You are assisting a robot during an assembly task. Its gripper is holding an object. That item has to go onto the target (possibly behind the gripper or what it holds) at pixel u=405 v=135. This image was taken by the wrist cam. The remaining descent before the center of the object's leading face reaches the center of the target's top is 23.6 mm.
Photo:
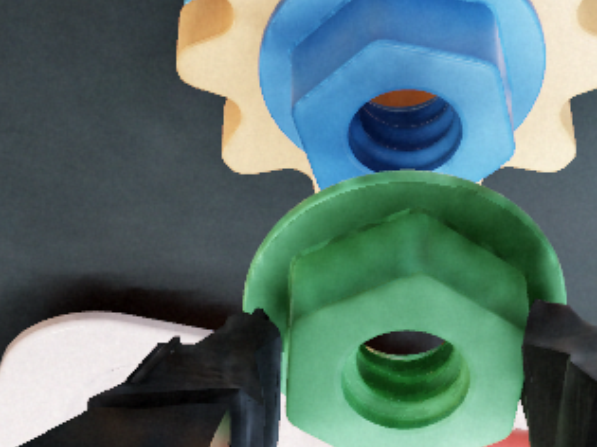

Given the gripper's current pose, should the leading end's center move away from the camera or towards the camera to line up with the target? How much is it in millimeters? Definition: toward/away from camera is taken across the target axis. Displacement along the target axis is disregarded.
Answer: towards, 2.7 mm
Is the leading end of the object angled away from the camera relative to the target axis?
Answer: yes
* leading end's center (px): (403, 306)
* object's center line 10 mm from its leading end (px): (405, 366)
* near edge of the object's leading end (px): (397, 167)
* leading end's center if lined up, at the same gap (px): (411, 289)
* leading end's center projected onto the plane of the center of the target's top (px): (397, 153)
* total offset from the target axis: 2.9 mm
